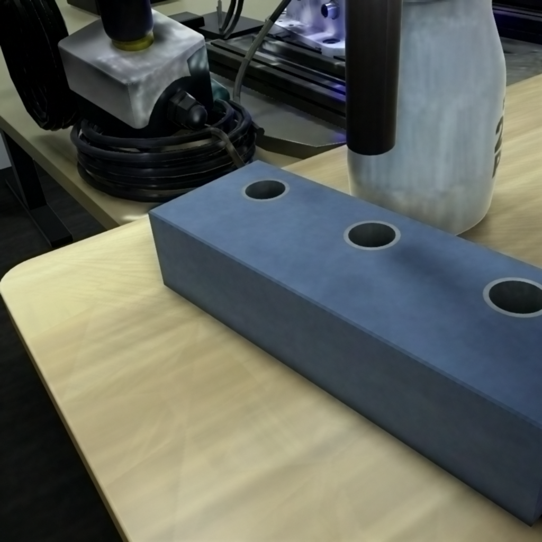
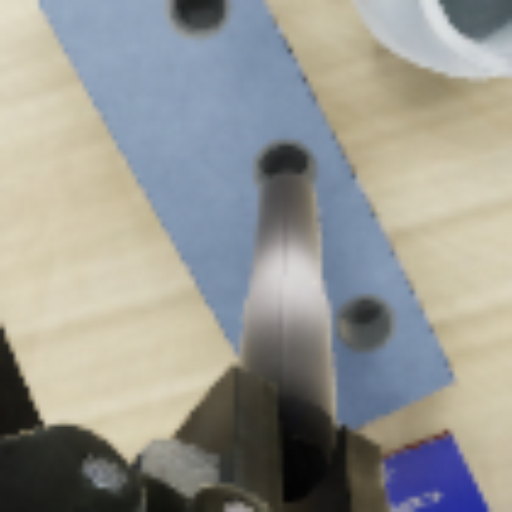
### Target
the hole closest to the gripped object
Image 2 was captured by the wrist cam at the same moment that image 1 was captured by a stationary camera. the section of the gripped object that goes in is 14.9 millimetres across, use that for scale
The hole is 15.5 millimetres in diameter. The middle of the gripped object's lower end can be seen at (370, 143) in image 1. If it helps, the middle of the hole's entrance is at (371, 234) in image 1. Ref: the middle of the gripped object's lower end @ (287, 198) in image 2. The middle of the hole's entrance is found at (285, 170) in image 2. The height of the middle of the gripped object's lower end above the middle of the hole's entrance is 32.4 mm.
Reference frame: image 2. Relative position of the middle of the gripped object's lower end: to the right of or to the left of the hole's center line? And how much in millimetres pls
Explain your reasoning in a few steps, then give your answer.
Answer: Leading end at (287, 198), hole at (285, 170)
Gap along the axis ≈ 32.4 mm
Pushed straight in, it lands at (284, 170)
Its miss has a component of 0.8 px to the left
Scale that way ≈ 3.53 px/mm
Offset = 0.8 / 3.53 = 0.2 mm
=> 0.2 mm left
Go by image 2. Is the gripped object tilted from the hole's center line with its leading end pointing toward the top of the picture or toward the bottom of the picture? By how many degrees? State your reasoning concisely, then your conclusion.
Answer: Leading end at (287, 198)
50 mm back along its center line: (286, 281)
If it were straight, that would be at (293, 256)
The difference has a component of 25.8 px toward the bottom of the picture
At about 4.5 px/mm, that's 25.8 / 4.5 = 5.7 mm
Its tail end leans asin(5.7 / 50) = 7° that way, so its leading end points toward the top of the picture
=> 7° up
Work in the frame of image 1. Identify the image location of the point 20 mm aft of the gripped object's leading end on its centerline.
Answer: (371, 81)
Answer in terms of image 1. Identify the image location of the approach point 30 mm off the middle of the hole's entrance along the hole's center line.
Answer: (371, 150)
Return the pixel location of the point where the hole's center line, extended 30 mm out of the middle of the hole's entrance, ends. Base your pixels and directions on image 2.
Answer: (288, 196)
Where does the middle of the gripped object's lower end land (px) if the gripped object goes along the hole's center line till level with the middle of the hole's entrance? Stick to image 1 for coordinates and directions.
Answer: (371, 234)
